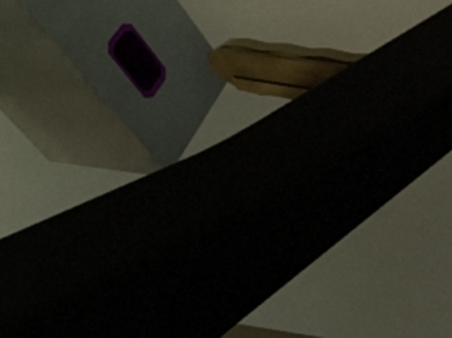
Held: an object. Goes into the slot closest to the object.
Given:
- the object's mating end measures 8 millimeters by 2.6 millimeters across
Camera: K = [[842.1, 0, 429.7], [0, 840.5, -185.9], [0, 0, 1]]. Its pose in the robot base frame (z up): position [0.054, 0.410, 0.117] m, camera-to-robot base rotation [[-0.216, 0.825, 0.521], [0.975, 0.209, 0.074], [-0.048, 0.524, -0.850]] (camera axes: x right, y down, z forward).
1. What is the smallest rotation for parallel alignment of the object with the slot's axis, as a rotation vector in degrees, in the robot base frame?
[-3, -3, 2]
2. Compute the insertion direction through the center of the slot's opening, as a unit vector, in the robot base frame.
[0.53, -0.79, -0.31]
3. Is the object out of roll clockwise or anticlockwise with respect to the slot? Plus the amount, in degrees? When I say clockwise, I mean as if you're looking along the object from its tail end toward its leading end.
clockwise, 12°
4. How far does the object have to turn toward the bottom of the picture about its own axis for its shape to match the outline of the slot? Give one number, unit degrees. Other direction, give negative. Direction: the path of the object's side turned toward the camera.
12
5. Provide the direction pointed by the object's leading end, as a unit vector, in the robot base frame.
[0.49, -0.78, -0.38]
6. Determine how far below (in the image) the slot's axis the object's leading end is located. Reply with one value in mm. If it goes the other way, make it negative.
0
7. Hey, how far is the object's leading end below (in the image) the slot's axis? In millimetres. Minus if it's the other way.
0
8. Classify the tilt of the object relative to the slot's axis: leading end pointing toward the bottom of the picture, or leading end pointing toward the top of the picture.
up
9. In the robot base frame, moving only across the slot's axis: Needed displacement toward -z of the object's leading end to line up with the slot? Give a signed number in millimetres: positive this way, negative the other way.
0
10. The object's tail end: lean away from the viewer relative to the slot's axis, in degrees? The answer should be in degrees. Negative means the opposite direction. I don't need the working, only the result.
-1
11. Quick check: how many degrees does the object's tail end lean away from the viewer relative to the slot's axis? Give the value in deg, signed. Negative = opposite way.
-1
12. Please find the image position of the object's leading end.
[213, 60]
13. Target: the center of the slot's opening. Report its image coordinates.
[137, 61]
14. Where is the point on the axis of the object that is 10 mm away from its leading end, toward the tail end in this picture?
[269, 69]
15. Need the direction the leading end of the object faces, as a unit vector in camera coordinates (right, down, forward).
[-0.85, 0.05, 0.52]
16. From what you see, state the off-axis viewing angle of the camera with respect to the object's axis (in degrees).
45°
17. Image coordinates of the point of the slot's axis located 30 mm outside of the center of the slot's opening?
[304, 68]
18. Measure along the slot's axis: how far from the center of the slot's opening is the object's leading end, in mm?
14 mm
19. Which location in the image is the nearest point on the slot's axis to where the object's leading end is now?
[212, 64]
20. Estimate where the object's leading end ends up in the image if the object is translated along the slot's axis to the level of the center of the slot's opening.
[139, 57]
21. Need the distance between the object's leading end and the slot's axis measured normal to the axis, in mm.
0 mm
